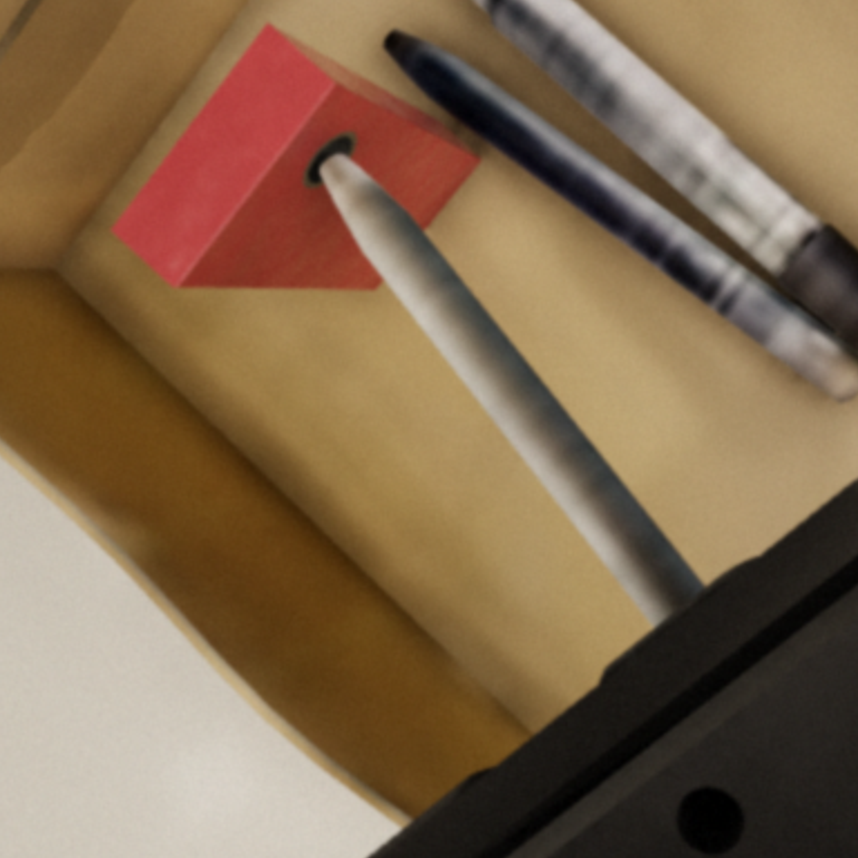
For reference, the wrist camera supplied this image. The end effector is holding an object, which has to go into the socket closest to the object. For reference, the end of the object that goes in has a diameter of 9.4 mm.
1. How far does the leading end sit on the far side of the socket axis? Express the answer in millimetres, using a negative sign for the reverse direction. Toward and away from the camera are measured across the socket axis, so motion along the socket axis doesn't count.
-3.6
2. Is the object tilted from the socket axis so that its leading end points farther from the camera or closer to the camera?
farther
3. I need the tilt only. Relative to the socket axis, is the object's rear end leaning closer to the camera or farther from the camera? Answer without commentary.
closer
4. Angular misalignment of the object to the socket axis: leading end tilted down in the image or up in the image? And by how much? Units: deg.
up, 9°
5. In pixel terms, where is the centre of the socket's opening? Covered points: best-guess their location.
(330, 160)
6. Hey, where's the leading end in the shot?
(333, 165)
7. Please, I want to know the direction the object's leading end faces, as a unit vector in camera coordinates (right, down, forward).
[-0.62, -0.76, 0.18]
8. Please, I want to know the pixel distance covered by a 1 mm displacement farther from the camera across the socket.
2.2
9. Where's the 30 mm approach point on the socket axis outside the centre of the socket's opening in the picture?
(447, 265)
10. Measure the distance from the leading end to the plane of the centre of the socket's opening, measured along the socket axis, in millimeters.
2.5 mm
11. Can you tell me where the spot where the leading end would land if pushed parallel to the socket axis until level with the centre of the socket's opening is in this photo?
(323, 156)
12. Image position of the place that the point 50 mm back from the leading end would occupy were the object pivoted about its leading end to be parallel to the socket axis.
(534, 345)
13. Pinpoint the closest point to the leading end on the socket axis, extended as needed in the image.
(340, 169)
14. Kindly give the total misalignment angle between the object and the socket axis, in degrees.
12°
